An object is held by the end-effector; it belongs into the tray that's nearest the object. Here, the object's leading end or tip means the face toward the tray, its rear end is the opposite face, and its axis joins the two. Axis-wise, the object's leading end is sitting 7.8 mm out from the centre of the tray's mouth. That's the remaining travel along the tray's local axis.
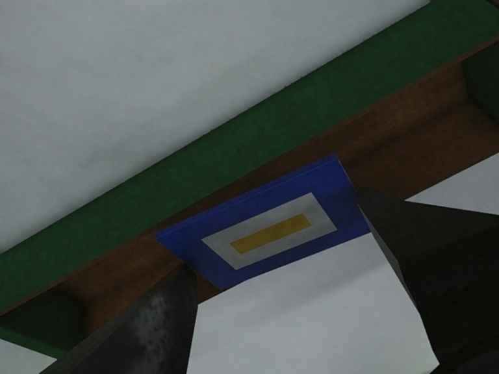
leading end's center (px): (269, 228)
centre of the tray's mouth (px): (250, 232)
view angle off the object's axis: 54°
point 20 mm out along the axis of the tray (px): (263, 273)
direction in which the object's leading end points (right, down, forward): [-0.11, -0.74, 0.67]
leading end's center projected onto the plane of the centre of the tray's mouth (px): (263, 212)
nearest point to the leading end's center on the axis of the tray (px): (255, 247)
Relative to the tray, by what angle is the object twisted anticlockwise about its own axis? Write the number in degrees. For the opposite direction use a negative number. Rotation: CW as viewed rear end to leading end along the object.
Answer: 1
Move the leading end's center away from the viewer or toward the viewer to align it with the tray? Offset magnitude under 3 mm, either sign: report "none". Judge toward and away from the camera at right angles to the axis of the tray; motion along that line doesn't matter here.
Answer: away
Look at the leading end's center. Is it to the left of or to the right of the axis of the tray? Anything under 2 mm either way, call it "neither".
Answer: right
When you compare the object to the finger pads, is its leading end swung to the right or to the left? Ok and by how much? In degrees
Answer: Unclear from this view: somewhere between 8° left and 22° right. A closer look or another angle would help.
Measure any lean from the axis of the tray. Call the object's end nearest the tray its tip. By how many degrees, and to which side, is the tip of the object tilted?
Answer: 7° to the right
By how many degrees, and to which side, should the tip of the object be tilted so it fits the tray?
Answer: 7° to the left
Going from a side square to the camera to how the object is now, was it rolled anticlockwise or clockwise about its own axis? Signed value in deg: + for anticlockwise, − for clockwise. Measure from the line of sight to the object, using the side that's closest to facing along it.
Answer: 20
